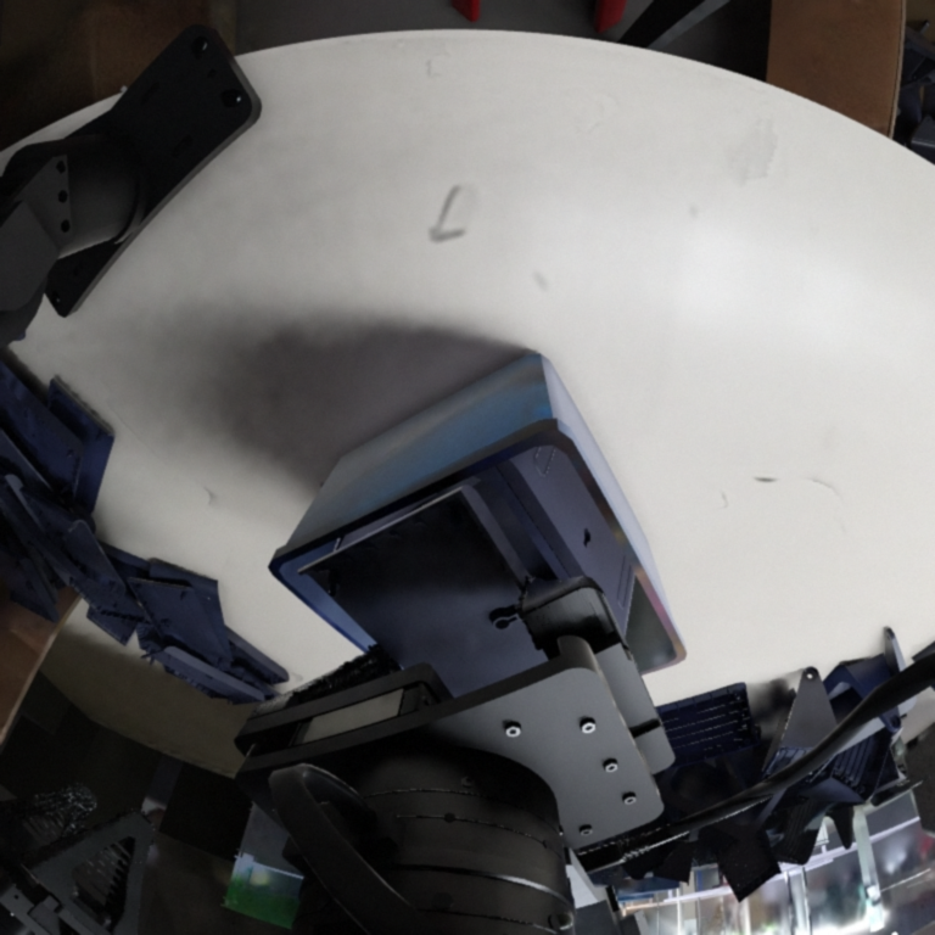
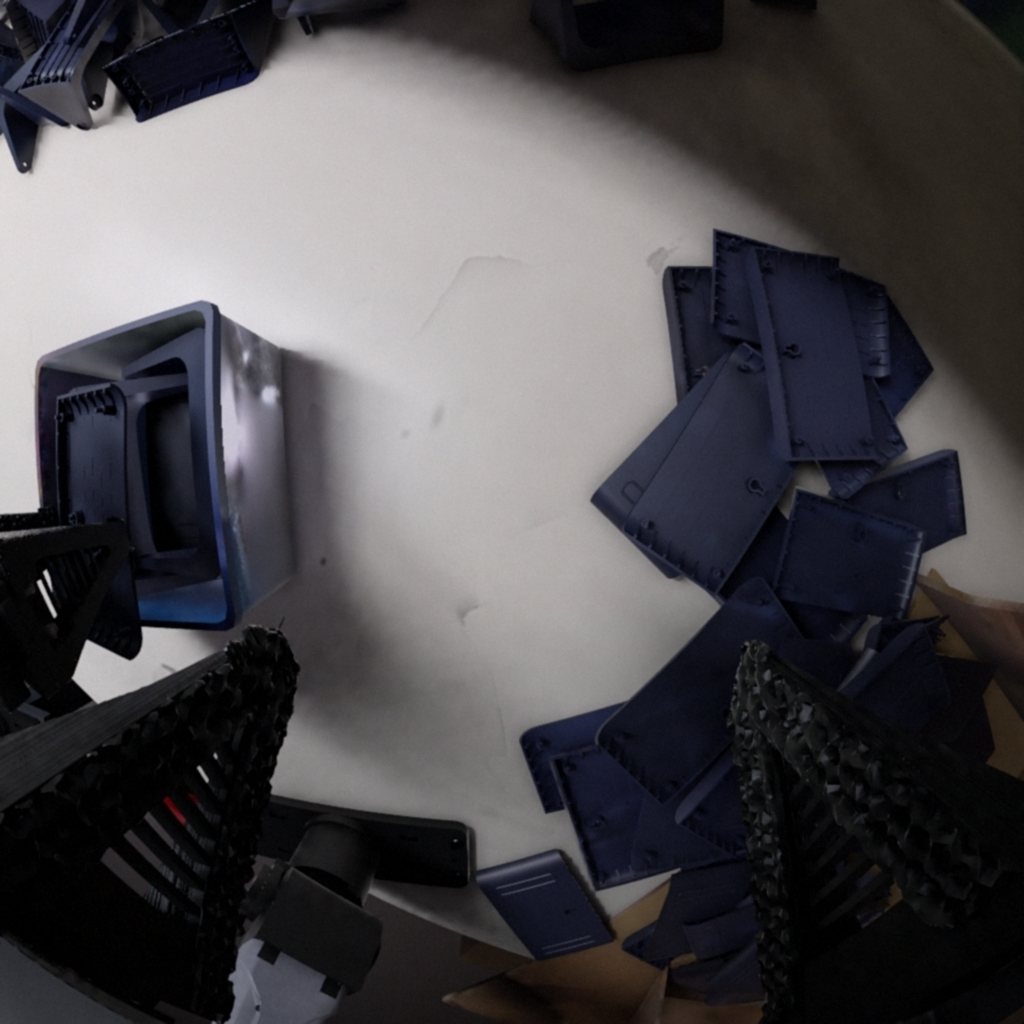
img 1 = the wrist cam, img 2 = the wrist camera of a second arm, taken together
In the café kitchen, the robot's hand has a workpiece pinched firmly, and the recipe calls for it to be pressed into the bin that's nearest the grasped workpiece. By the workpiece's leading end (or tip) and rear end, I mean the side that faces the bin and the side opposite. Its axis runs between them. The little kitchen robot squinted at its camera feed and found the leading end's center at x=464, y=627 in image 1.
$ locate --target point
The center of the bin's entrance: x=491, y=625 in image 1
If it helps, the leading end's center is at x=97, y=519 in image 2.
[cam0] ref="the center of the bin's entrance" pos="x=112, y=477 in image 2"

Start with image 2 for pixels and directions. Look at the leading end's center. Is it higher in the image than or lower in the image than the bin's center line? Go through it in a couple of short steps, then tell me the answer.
Leading end at x=97, y=519, bin at x=112, y=477
Gap along the axis ≈ 15.4 mm
Pushed straight in, it lands at x=116, y=516
Its miss has a component of 39.0 px toward the bottom of the picture
Scale that way ≈ 1.79 px/mm
Offset = 39.0 / 1.79 = 21.8 mm
Final answer: Lower
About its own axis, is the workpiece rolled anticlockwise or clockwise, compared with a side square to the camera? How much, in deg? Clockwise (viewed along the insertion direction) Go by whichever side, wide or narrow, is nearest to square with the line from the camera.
Clockwise, 8°
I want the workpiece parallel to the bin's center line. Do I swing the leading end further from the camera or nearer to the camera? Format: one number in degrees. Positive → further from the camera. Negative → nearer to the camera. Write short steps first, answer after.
Leading end at x=97, y=519
10 mm back along its center line: x=82, y=522
If it were straight, that would be at x=85, y=522
The difference has a component of 2.7 px further from the camera
At about 1.11 px/mm, that's 2.7 / 1.11 = 2.4 mm
Its rear end leans asin(2.4 / 10) = 14° that way, so its leading end points nearer to the camera
Final answer: 14
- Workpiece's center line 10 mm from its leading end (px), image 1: x=466, y=644
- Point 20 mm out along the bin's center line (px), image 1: x=488, y=659
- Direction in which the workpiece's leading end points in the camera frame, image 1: [-0.11, -0.47, 0.87]
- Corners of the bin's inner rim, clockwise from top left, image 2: x=39, y=363, x=208, y=306, x=231, y=623, x=60, y=614
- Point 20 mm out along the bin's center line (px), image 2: x=88, y=479
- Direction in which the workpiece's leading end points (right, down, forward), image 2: [0.27, -0.11, 0.96]
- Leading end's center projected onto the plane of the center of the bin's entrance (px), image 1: x=467, y=600
